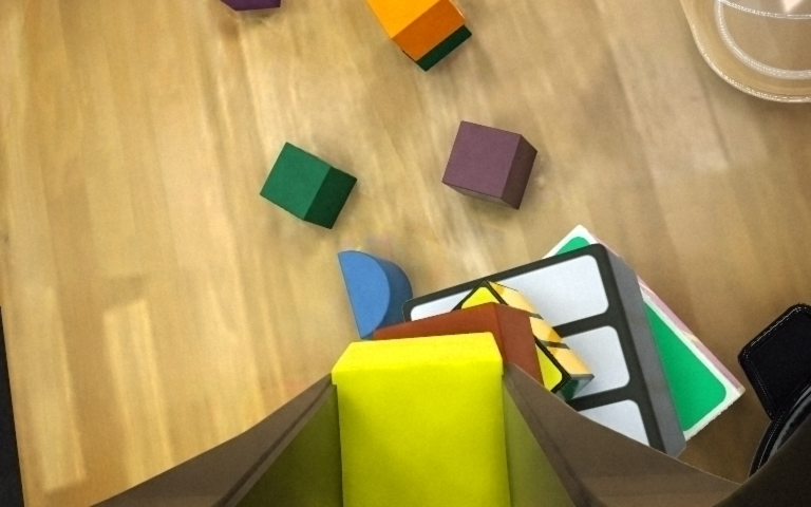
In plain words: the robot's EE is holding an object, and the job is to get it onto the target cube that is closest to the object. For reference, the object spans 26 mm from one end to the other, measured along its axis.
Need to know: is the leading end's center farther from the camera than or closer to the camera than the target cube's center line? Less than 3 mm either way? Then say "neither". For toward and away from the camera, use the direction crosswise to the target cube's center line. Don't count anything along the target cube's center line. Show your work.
Leading end at (426, 407), target cube at (443, 382)
Gap along the axis ≈ 7.2 mm
Pushed straight on, it lands at (440, 405)
Its miss has a component of 4.5 px farther from the camera
Scale that way ≈ 5.0 px/mm
Offset = 4.5 / 5.0 = 0.9 mm
Answer: neither

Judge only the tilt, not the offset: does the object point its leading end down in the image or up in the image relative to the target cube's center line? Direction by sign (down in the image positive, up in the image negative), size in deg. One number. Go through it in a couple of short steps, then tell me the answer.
Leading end at (426, 407)
20 mm back along its center line: (423, 437)
If it were straight, that would be at (380, 412)
The difference has a component of 27.7 px down in the image
At about 6.52 px/mm, that's 27.7 / 6.52 = 4.2 mm
Its back end leans asin(4.2 / 20) = 12° that way, so its leading end points up in the image
Answer: -12

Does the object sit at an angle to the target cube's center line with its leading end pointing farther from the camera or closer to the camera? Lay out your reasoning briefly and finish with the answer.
Leading end at (426, 407)
20 mm back along its center line: (423, 437)
If it were straight, that would be at (380, 412)
The difference has a component of 38.1 px closer to the camera
At about 5.86 px/mm, that's 38.1 / 5.86 = 6.5 mm
Its back end leans asin(6.5 / 20) = 19° that way, so its leading end points farther from the camera
Answer: Farther

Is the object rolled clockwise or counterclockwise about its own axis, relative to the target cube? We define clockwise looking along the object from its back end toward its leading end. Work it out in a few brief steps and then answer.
Across its leading end, its midline runs from (355, 412) to (498, 402)
Matched to the target cube, that would run from (357, 423) to (496, 391)
So it's rolled about 9° clockwise
Answer: Clockwise

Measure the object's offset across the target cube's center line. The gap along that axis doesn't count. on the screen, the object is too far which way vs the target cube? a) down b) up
a

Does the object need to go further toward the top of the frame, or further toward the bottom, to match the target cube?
Further toward the top
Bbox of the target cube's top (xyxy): [370, 299, 523, 463]
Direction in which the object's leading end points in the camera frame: [0.05, -0.05, 1.00]
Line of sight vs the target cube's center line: 20 deg
